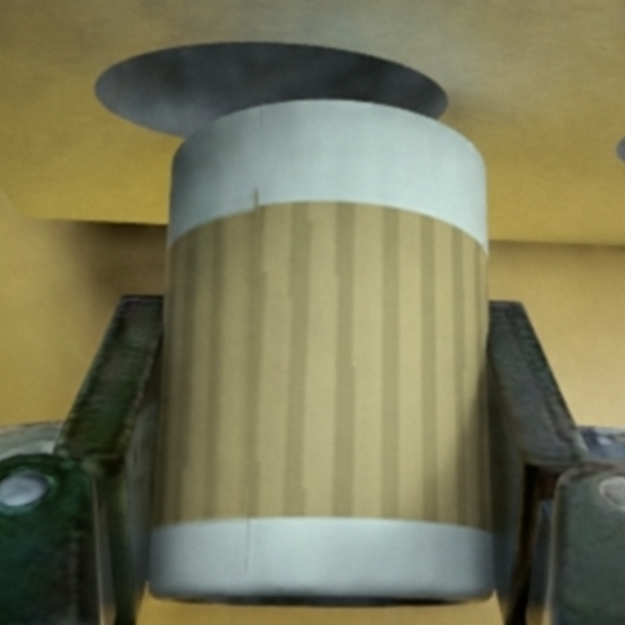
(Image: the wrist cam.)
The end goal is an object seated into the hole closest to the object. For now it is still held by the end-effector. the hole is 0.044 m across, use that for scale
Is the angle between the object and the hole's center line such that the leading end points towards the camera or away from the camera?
Away
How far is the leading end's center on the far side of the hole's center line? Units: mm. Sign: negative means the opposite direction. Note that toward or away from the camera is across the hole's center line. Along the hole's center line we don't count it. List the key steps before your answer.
Leading end at (329, 180), hole at (273, 104)
Gap along the axis ≈ 7.3 mm
Pushed straight in, it lands at (330, 129)
Its miss has a component of 22.7 px away from the camera
Scale that way ≈ 2.14 px/mm
Offset = 22.7 / 2.14 = 10.6 mm
So: 10.6
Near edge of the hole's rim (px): (268, 41)
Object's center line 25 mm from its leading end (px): (326, 357)
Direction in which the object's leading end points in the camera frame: [0.01, -0.92, 0.39]
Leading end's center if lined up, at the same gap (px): (272, 160)
